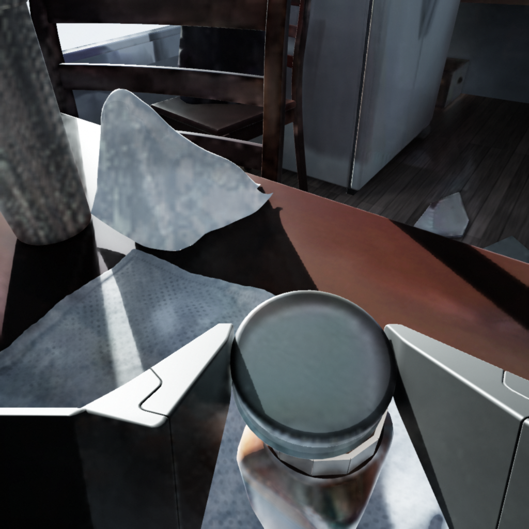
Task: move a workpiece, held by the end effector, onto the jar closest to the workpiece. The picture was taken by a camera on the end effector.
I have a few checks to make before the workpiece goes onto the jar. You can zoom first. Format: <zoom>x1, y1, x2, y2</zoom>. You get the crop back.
<zoom>170, 230, 460, 520</zoom>
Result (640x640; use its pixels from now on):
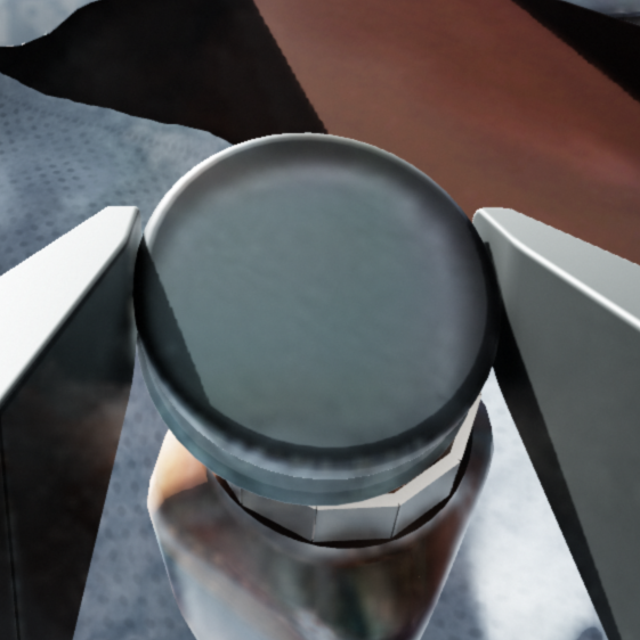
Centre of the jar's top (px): (335, 366)
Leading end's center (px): (305, 324)
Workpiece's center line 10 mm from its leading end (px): (313, 286)
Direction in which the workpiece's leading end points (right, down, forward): [0.00, 0.66, 0.75]
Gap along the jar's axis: 6.6 mm
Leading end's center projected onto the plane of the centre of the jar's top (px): (303, 353)
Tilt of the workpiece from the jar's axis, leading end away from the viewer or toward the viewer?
Away
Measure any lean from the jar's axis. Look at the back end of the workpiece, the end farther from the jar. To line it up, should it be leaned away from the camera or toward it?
Away
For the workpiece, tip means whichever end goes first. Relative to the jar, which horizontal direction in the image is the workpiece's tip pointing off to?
Left
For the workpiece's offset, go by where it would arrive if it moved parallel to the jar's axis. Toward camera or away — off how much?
1.2 mm away from the camera.
